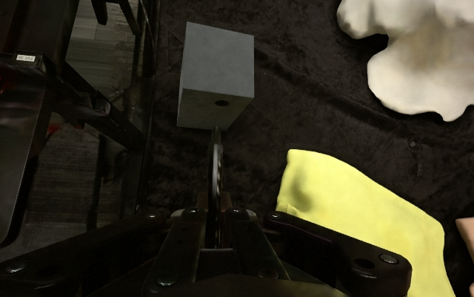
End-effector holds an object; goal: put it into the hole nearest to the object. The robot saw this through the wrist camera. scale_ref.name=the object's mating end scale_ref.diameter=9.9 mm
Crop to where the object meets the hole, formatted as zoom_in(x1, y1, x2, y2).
zoom_in(180, 90, 280, 190)
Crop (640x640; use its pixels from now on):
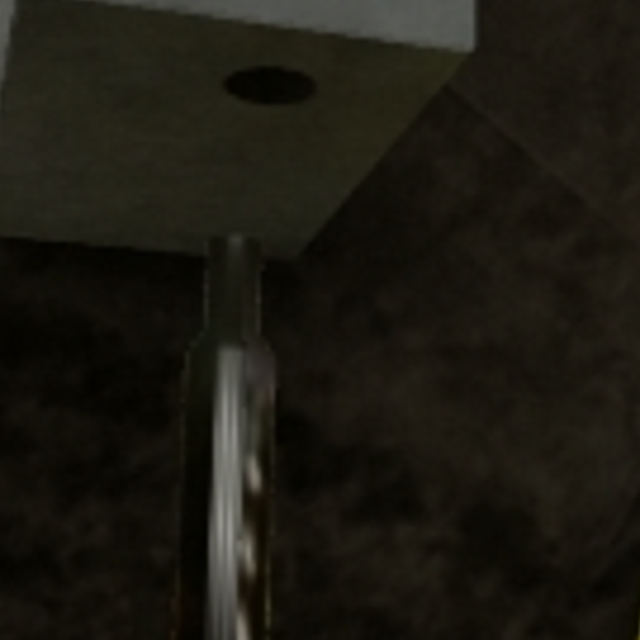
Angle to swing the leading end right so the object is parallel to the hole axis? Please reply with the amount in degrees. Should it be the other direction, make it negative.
0
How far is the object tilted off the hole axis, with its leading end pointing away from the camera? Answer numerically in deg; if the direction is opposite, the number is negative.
-4
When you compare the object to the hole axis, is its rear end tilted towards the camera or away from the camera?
Away
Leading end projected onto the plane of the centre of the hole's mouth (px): [240, 78]
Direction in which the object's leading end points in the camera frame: [0.02, -0.99, 0.15]
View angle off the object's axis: 77°
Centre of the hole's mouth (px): [270, 86]
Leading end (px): [235, 242]
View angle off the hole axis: 67°
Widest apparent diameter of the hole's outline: 93 px
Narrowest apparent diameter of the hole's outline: 37 px
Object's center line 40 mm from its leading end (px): [221, 608]
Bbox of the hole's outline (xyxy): [224, 67, 316, 104]
